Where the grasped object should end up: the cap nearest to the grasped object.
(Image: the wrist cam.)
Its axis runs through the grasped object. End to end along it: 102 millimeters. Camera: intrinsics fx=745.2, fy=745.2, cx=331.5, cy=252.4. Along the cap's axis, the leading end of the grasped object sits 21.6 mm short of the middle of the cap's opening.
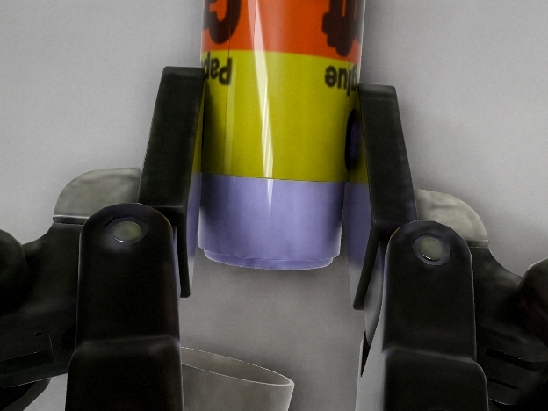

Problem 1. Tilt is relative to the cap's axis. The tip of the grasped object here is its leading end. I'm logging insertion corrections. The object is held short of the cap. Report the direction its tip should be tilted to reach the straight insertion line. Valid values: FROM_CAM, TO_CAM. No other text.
TO_CAM
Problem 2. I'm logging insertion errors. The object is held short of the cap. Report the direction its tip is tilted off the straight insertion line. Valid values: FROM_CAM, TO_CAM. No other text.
FROM_CAM
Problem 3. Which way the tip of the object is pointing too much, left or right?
It points too much to the right.
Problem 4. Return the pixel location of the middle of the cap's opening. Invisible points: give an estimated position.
[221, 364]
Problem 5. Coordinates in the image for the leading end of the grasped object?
[268, 259]
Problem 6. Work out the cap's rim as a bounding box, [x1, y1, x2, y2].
[150, 345, 290, 384]
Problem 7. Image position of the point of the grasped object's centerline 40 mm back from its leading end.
[282, 44]
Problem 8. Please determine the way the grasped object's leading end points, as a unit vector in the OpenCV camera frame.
[-0.07, 0.99, 0.14]
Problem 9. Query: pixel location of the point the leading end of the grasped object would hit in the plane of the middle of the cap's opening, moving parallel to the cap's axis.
[238, 369]
